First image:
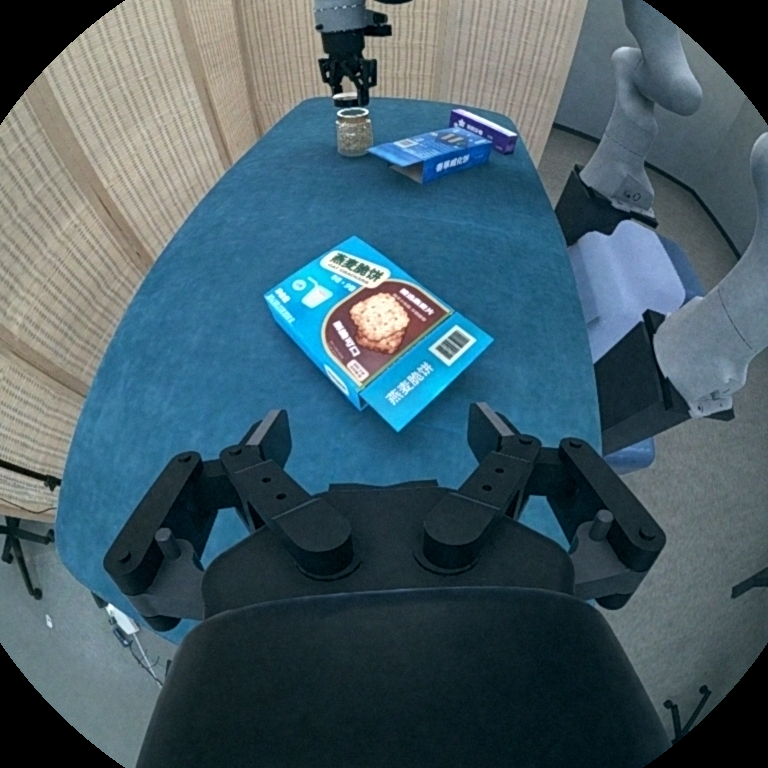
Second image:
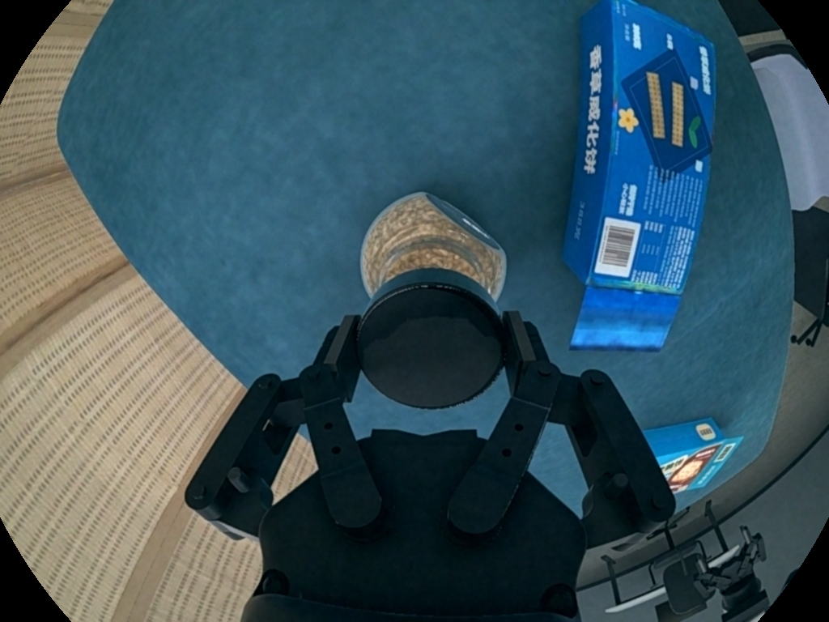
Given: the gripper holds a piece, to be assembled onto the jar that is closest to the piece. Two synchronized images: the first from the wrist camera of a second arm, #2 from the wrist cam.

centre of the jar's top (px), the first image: x=352, y=112
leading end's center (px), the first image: x=349, y=103
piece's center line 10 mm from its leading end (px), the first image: x=349, y=99
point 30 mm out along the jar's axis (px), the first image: x=352, y=99
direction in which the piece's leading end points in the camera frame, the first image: [-0.02, 0.41, 0.91]
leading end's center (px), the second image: x=432, y=333
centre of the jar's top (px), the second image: x=431, y=299
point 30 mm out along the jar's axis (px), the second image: x=429, y=328
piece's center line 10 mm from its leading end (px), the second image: x=431, y=344
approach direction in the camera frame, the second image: [0.08, -0.46, 0.88]
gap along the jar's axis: 22.4 mm
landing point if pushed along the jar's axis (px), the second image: x=433, y=311
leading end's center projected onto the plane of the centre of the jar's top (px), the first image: x=350, y=113
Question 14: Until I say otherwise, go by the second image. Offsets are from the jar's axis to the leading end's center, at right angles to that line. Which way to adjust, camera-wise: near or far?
Near.
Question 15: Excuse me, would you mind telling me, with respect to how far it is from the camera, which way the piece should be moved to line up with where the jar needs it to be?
Nearer the camera
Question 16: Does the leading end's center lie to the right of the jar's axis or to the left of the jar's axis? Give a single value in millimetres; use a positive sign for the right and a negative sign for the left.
1.6
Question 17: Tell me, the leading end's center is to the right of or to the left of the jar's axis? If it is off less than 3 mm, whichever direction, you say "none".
none
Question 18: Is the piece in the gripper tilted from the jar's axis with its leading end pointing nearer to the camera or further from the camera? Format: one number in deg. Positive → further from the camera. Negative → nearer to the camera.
0.7
